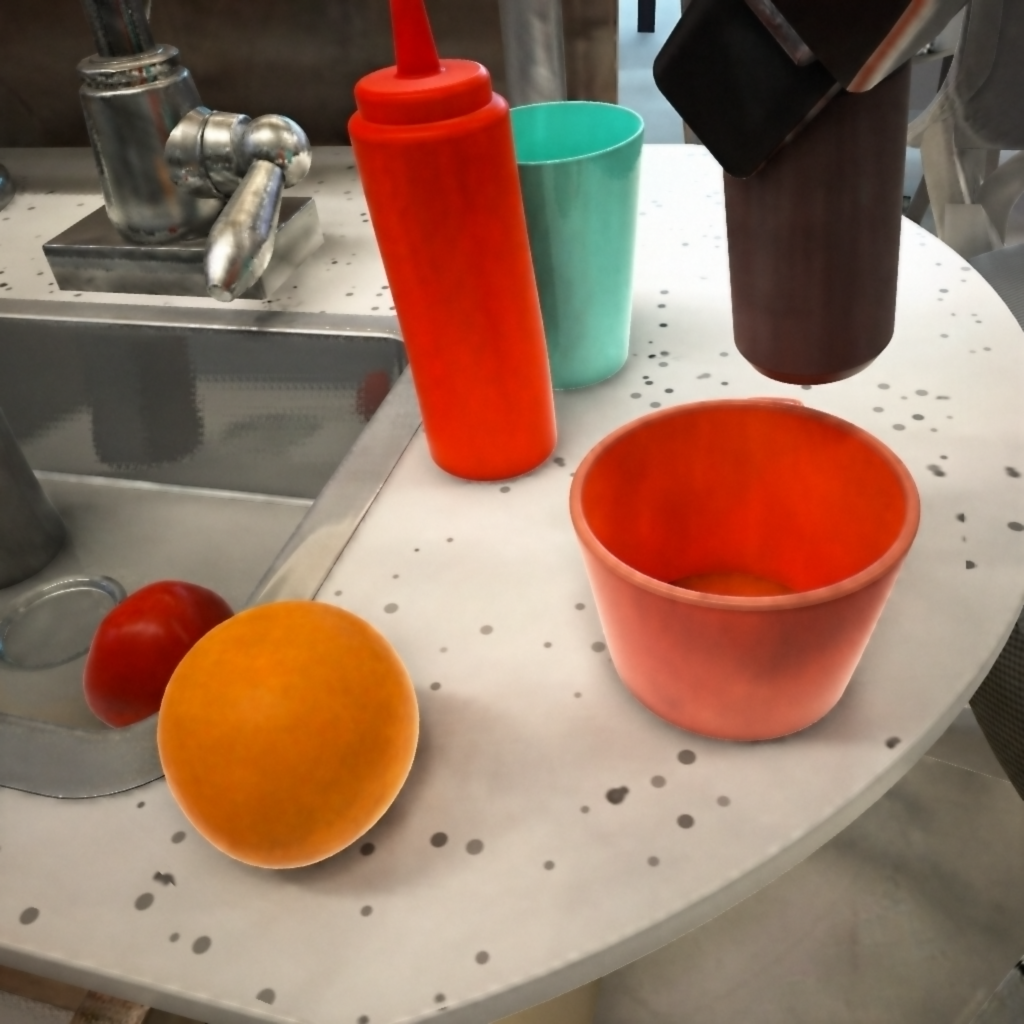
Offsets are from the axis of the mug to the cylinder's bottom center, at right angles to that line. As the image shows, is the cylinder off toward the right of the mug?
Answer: Yes

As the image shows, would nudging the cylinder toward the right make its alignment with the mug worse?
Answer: Yes

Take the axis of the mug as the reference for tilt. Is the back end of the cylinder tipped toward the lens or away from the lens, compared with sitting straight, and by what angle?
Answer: Toward the lens, 5°

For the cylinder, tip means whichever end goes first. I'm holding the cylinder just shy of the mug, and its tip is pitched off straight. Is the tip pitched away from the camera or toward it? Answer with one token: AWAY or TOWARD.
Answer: AWAY

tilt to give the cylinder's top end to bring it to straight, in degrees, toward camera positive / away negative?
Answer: -5°

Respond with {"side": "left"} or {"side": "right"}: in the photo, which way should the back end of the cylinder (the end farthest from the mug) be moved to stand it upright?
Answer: {"side": "right"}

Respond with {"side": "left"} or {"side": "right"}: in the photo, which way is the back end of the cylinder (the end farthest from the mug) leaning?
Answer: {"side": "left"}

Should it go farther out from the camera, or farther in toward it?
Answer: Farther in toward the camera, 28 mm.
